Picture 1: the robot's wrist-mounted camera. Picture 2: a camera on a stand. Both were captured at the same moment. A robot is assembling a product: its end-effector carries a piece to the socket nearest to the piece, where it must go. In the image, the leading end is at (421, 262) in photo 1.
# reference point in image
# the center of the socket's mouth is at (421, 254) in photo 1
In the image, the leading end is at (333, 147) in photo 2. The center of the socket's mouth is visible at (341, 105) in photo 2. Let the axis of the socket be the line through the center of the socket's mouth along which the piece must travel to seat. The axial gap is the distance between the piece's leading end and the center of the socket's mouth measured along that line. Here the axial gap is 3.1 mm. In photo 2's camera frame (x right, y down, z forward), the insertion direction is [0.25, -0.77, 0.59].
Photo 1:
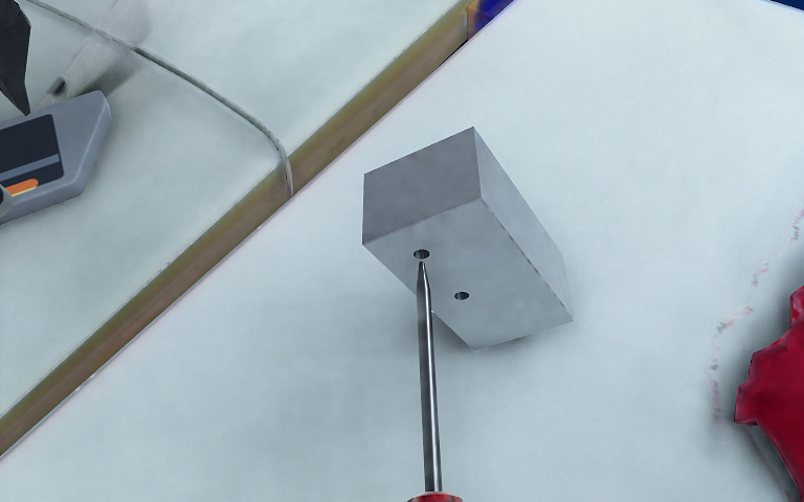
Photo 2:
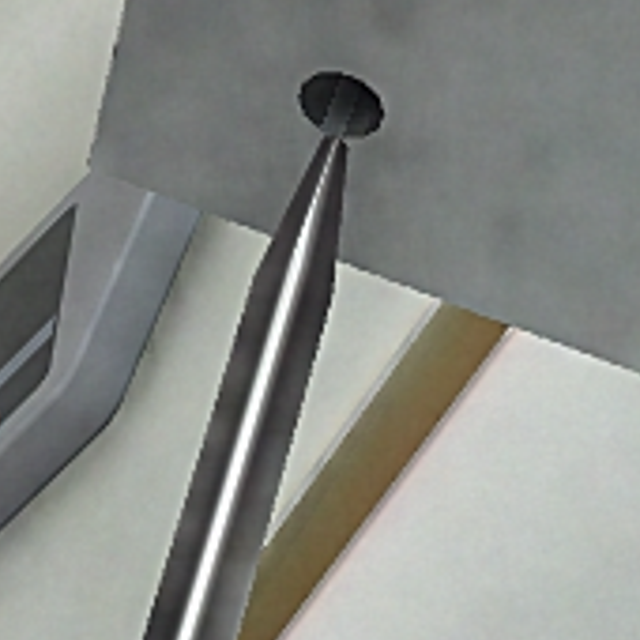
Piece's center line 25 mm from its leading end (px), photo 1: (425, 330)
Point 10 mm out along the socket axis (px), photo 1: (422, 278)
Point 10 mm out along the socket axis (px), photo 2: (296, 222)
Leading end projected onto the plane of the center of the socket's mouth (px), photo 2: (347, 112)
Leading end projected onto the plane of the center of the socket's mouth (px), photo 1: (421, 255)

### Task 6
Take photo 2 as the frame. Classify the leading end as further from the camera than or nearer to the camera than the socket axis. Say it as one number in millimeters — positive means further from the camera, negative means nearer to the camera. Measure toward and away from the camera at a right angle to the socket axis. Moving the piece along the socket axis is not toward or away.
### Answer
0.4

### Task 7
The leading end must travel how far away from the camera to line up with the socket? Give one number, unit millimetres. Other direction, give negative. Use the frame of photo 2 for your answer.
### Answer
-0.4

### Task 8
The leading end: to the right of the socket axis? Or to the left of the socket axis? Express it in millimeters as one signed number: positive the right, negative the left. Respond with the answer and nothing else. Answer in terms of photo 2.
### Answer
0.5

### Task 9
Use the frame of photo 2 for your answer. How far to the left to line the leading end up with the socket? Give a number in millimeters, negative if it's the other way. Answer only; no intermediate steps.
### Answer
0.5

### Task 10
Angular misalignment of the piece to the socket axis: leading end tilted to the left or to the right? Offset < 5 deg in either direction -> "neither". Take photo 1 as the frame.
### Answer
neither

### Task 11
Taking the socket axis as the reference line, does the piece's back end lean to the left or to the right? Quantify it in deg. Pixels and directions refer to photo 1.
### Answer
1 deg right
